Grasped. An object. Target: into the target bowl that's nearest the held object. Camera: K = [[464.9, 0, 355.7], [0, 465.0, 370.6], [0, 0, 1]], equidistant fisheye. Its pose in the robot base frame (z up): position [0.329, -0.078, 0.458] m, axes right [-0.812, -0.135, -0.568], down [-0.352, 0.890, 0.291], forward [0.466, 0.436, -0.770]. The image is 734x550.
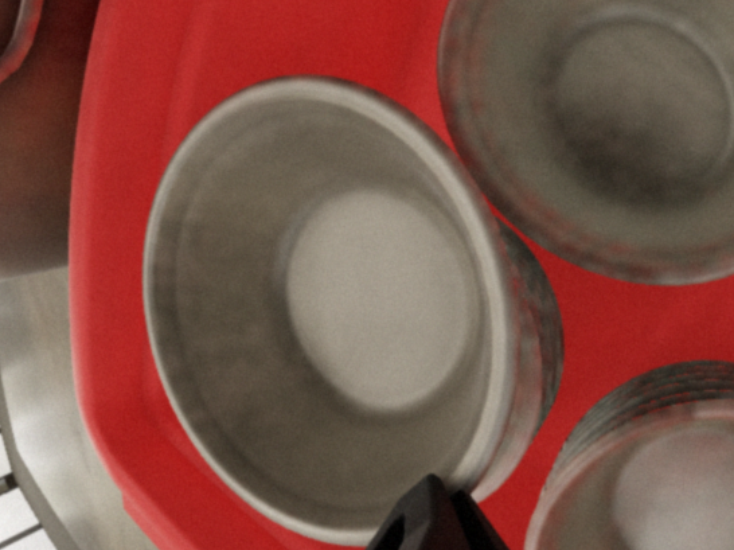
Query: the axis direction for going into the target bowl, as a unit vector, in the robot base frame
[0.00, 0.00, -1.00]
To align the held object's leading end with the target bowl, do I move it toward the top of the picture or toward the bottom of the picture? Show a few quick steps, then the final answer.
Leading end at (369,299), target bowl at (365,367)
Gap along the axis ≈ 4.1 mm
Pushed straight in, it lands at (374,298)
Its miss has a component of 60.4 px toward the top of the picture
Scale that way ≈ 2.46 px/mm
Offset = 60.4 / 2.46 = 24.6 mm
Answer: down
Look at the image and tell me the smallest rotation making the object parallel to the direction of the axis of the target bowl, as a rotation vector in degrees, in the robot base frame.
[-1, 0, 0]
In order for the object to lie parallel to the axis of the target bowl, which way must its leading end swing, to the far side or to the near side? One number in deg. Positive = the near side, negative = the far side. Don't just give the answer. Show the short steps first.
If it were straight, the object would be seen about 35° from end-on
It's seen about 34° from end-on
Its rear end leans 35 - 34 = 1° to the near side, so its leading end points to the far side
Answer: 1
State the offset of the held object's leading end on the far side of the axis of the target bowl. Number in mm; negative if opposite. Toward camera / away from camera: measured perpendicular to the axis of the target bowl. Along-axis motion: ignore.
-17.9
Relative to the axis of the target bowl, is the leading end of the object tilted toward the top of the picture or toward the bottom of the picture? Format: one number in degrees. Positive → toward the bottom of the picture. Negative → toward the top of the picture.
1
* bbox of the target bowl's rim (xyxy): [252, 200, 524, 508]
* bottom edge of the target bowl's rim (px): (424,509)
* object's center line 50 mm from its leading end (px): (279,326)
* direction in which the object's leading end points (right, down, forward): [0.57, -0.28, 0.78]
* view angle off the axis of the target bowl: 38°
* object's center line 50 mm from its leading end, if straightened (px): (279,328)
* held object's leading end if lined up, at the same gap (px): (359,370)
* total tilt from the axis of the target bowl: 1°
